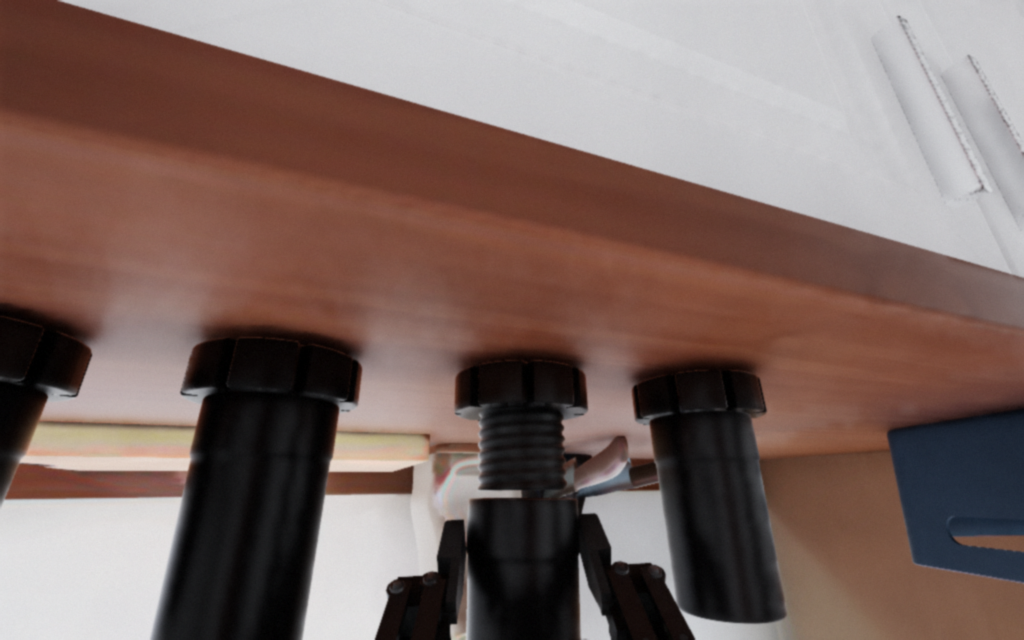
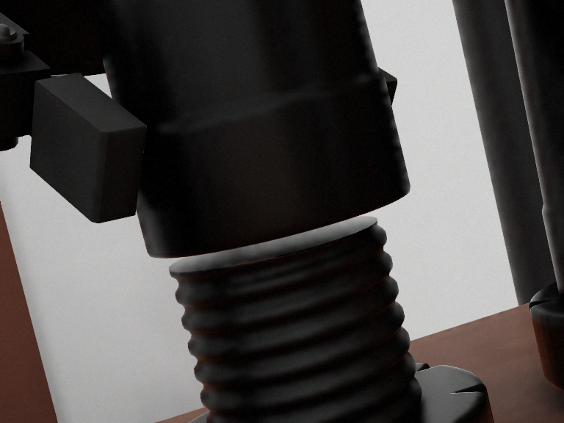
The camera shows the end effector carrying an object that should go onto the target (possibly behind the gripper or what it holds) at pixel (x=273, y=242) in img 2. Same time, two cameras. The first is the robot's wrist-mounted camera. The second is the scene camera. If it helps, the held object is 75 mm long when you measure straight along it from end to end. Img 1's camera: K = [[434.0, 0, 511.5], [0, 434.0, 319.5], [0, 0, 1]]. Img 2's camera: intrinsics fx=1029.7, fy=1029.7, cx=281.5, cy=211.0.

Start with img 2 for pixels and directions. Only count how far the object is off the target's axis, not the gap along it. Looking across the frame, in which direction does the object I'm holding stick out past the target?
To the right.

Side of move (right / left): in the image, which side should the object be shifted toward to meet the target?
Left

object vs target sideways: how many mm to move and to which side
1.8 mm, left

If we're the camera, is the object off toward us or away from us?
toward us

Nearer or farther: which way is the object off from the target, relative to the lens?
Nearer

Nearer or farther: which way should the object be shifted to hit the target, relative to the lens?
Farther
